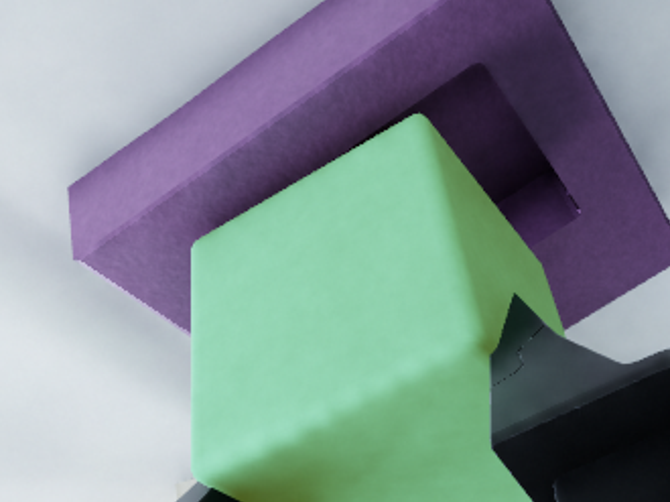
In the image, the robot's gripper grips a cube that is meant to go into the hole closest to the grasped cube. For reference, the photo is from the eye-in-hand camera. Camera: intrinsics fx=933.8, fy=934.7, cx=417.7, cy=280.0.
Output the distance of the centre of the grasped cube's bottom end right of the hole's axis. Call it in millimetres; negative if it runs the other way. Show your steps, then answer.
Leading end at (375, 252), hole at (428, 215)
Gap along the axis ≈ 7.7 mm
Pushed straight in, it lands at (366, 230)
Its miss has a component of 63.1 px left
Scale that way ≈ 4.19 px/mm
Offset = 63.1 / 4.19 = 15.1 mm
Answer: -15.1

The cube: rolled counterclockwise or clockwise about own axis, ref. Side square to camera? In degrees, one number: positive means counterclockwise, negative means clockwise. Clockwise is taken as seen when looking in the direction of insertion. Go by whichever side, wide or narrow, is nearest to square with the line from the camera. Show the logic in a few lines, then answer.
Across its leading end, its midline runs from (271, 307) to (486, 192)
Square to the camera, that would run from (247, 274) to (500, 230)
So it's rolled about 26° counterclockwise
Answer: 26

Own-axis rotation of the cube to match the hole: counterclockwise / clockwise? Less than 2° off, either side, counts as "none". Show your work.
Across its leading end, its midline runs from (271, 307) to (486, 192)
Matched to the hole, that would run from (271, 307) to (487, 193)
So it's rolled about 1° counterclockwise
Answer: none

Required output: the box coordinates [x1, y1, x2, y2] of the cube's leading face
[188, 106, 541, 363]

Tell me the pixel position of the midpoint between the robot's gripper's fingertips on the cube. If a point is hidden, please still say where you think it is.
(401, 363)

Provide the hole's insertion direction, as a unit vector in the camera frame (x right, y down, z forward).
[-0.29, -0.70, 0.65]

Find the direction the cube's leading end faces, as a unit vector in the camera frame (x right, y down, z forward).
[-0.16, -0.74, 0.66]

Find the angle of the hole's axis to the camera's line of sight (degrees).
46

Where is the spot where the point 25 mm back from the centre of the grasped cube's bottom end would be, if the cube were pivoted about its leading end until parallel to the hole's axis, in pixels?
(405, 331)
